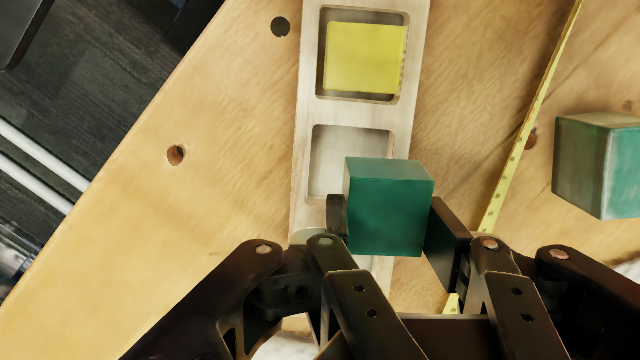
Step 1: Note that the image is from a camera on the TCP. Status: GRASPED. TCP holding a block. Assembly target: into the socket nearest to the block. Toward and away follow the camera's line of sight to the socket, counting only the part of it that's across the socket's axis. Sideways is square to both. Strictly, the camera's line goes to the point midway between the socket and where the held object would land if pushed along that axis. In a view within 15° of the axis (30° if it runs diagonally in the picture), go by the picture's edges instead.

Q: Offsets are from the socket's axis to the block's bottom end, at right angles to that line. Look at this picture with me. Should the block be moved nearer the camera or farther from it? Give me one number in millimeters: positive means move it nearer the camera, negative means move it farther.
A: +11.3 mm
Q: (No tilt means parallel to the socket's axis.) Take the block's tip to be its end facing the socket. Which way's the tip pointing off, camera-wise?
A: Toward the camera.
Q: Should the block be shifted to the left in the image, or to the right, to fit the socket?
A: It should be shifted to the left.
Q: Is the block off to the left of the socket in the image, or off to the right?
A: It's off to the right.
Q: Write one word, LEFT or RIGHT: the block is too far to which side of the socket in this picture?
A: RIGHT
